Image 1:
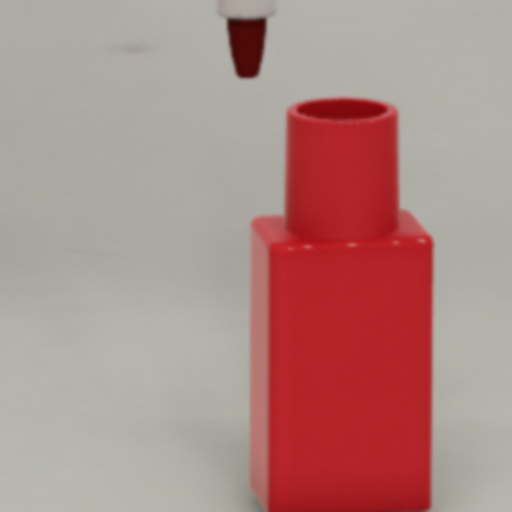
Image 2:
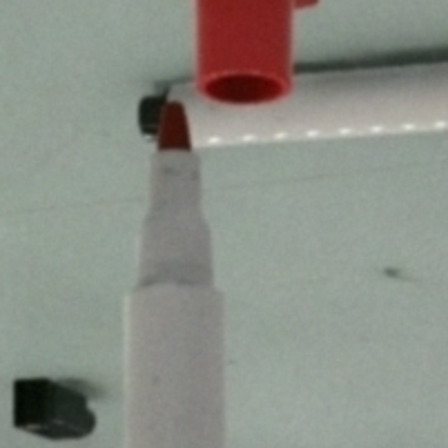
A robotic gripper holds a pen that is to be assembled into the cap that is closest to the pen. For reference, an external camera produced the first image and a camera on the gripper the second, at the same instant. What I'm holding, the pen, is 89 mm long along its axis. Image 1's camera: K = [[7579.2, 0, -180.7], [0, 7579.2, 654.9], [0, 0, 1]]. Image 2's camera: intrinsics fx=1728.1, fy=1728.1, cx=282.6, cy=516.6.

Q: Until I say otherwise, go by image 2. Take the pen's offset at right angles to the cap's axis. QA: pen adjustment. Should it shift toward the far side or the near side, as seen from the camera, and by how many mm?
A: Far side, 5.9 mm
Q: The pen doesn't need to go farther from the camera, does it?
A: Yes, it does.
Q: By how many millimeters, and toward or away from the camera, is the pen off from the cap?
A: 5.9 mm toward the camera.
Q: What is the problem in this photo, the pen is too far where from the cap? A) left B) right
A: A
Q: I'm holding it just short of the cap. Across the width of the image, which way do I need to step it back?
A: To the right.
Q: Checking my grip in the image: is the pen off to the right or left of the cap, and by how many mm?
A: Left, 6.5 mm
